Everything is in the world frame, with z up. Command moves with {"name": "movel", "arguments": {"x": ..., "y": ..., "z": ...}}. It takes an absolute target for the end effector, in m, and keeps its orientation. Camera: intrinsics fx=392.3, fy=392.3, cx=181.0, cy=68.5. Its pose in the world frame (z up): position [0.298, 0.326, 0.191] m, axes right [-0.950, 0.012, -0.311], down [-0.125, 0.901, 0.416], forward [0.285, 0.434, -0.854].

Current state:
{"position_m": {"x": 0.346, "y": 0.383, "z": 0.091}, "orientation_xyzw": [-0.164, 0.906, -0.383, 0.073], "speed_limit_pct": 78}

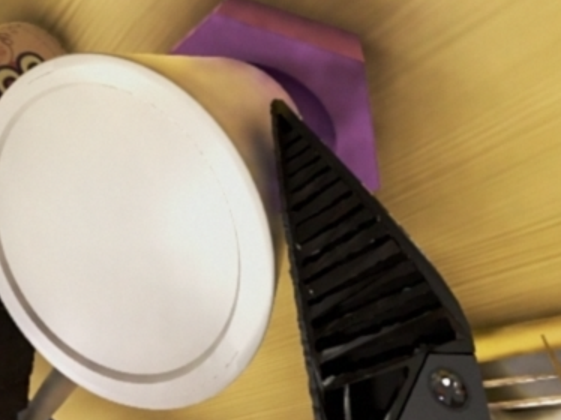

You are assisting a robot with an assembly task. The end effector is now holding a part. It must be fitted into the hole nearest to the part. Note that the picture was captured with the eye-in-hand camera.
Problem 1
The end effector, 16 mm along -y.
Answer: {"name": "movel", "arguments": {"x": 0.346, "y": 0.367, "z": 0.091}}
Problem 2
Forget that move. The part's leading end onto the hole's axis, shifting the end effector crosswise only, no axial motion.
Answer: {"name": "movel", "arguments": {"x": 0.336, "y": 0.388, "z": 0.091}}
